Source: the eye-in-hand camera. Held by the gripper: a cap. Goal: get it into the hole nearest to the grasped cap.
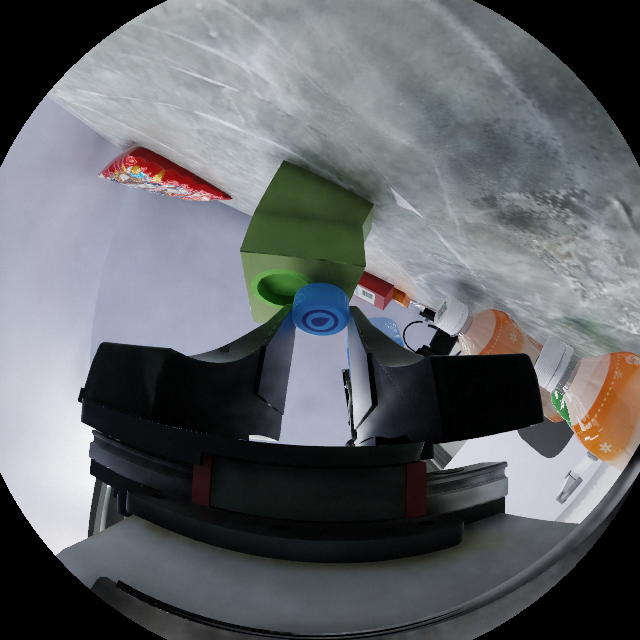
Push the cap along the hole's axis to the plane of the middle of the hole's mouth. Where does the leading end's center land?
(321, 296)
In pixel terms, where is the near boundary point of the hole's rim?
(284, 273)
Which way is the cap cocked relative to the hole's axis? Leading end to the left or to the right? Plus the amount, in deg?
1 degree right
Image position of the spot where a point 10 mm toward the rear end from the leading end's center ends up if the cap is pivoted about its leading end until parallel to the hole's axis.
(320, 317)
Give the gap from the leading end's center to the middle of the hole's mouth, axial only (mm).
5
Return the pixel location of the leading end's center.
(321, 303)
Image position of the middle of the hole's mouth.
(284, 291)
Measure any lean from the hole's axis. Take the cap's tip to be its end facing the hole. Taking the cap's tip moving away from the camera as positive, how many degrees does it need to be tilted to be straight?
-10°
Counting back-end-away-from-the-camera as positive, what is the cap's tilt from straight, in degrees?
-10 degrees
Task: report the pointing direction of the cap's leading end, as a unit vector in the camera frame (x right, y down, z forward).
[0.05, -0.78, 0.62]
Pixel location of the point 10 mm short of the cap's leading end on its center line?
(320, 315)
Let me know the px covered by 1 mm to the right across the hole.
1.6
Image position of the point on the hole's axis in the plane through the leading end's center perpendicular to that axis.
(283, 298)
